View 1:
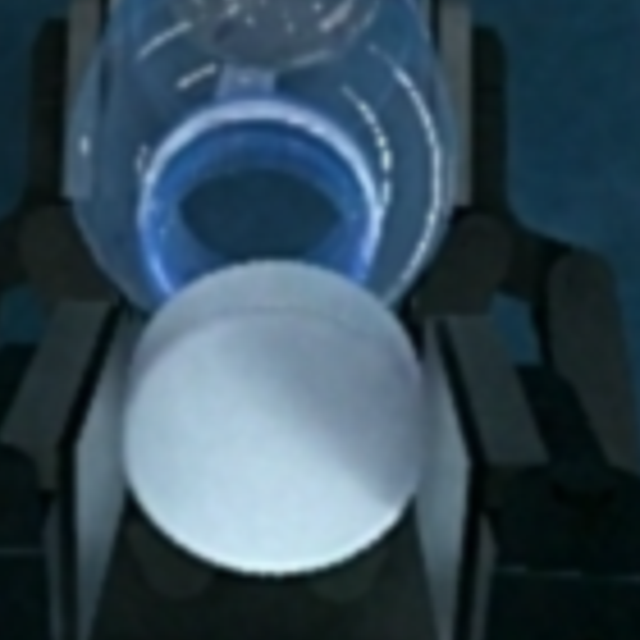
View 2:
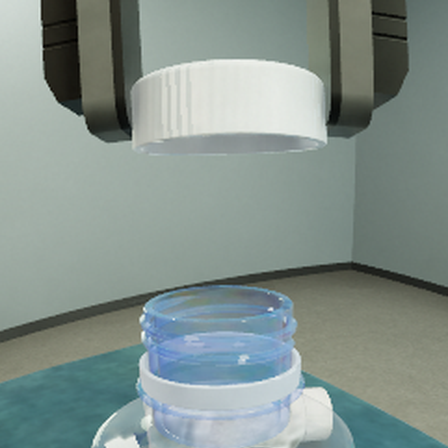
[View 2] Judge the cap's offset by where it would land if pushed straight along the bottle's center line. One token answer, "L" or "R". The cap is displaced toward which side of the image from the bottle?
R

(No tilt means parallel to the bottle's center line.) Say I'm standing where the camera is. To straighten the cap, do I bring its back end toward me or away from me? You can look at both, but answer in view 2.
Toward

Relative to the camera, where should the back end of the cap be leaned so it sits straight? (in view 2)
Toward the camera

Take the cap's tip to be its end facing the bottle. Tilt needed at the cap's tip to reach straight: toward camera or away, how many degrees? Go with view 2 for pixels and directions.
Away, 4°

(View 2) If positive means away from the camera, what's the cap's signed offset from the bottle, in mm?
-3.1 mm
